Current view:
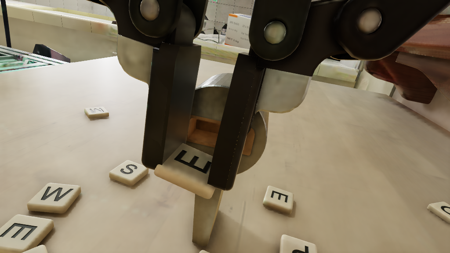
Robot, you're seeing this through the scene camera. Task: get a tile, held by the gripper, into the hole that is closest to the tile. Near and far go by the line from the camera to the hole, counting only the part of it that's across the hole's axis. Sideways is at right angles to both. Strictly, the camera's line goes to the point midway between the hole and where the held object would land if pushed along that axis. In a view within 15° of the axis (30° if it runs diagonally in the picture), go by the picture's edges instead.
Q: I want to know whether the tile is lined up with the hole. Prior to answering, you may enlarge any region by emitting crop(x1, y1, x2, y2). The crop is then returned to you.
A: crop(160, 80, 290, 210)
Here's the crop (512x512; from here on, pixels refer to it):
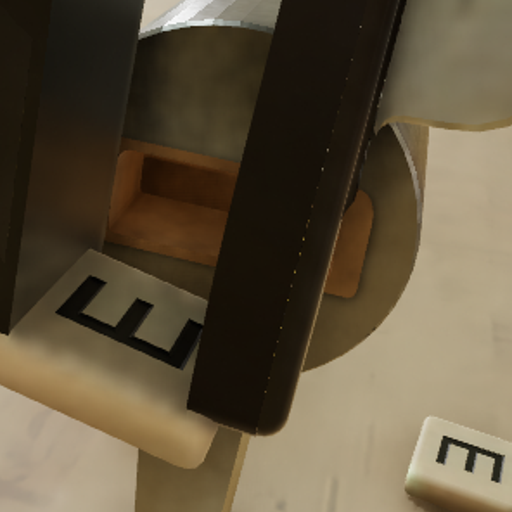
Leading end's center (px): (160, 298)
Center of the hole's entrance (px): (223, 215)
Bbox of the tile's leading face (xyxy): [62, 241, 258, 357]
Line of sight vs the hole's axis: 26.9°
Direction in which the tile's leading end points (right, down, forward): [0.18, -0.29, 0.94]
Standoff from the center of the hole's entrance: 13.8 mm
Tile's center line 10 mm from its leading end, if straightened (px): (126, 355)
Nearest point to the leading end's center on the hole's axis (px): (189, 274)
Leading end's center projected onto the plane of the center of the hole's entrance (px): (197, 236)
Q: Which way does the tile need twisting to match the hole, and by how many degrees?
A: Counterclockwise, 11.5°
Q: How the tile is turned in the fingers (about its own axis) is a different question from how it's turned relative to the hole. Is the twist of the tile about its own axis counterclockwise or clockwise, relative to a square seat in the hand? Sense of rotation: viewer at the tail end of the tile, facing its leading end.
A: Clockwise
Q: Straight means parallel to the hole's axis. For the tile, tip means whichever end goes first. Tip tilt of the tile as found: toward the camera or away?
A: As found, the tip is tilted 4.3° away from the camera.
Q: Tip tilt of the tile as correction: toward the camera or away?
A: As correction, the tip should be tilted 4.3° toward the camera.
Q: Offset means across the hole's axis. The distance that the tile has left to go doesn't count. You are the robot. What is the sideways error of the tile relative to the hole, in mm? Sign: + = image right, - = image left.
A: -1.2 mm
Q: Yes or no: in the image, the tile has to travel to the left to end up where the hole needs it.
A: No
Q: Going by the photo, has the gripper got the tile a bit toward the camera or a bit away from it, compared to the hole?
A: A bit away from the camera, 3.7 mm.
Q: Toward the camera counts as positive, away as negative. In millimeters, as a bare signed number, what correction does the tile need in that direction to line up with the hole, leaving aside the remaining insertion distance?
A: 3.7
